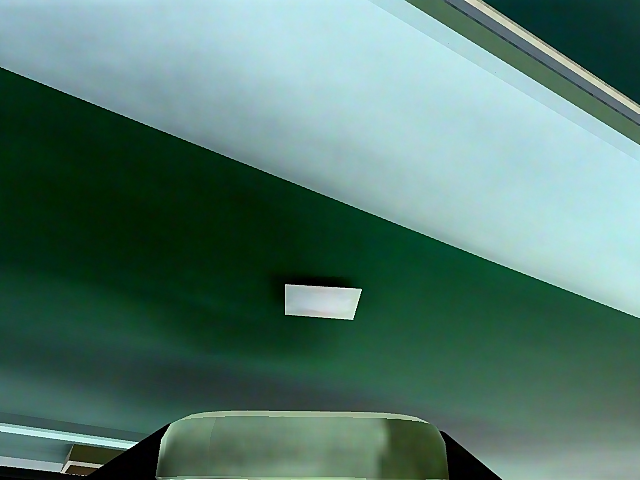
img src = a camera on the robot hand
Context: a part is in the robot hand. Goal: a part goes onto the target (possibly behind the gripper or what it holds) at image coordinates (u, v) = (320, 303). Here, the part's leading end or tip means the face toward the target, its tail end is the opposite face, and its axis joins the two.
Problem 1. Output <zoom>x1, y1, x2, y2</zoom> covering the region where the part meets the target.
<zoom>70, 90, 460, 480</zoom>
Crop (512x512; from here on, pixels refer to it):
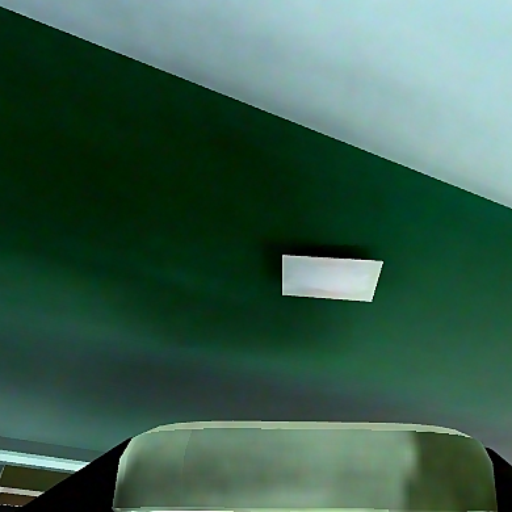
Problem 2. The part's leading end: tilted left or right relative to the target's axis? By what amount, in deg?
4° left
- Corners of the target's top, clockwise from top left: [278, 254], [382, 263], [373, 302], [282, 295]
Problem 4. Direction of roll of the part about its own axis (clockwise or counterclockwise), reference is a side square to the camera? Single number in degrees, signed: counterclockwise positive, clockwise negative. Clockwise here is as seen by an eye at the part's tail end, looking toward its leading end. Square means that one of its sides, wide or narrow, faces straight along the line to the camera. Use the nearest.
0
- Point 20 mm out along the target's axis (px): [322, 363]
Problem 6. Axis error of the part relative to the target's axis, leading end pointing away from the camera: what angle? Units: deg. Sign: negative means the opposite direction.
-4
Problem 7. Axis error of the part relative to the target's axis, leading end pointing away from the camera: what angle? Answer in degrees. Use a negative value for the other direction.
-4
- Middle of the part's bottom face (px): [307, 454]
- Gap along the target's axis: 38.8 mm
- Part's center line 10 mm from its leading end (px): [306, 510]
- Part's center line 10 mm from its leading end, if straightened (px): [303, 509]
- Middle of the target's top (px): [329, 280]
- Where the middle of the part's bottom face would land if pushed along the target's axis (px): [322, 279]
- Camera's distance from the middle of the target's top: 14.5 cm
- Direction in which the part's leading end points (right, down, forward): [0.01, -0.88, 0.47]
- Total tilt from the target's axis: 5°
